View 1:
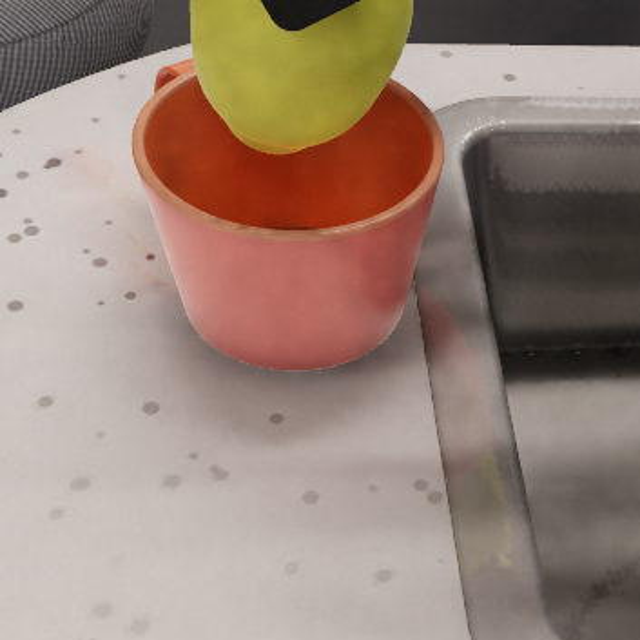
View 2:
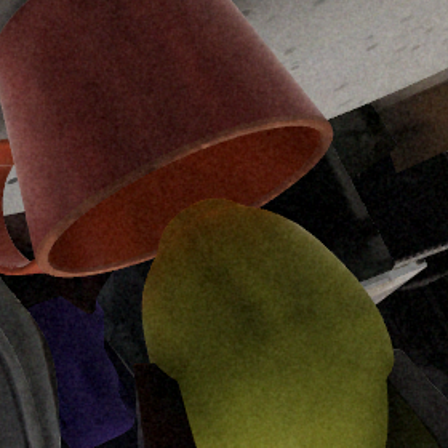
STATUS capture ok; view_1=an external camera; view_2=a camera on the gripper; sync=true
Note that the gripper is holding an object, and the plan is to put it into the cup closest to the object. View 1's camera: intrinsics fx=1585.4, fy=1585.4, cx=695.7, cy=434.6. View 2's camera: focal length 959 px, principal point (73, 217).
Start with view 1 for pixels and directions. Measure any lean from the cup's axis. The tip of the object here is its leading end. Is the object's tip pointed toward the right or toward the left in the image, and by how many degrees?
Toward the left, 12°
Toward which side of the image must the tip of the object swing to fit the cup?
Right
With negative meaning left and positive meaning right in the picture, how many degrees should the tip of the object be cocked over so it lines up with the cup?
12°
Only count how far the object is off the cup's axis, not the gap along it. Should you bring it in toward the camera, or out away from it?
Out away from it
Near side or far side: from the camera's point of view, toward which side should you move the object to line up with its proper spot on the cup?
Far side
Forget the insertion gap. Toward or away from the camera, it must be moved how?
Away from the camera
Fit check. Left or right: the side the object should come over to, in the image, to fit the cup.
Right
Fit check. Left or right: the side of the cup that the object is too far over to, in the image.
Left
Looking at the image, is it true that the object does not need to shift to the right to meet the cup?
No
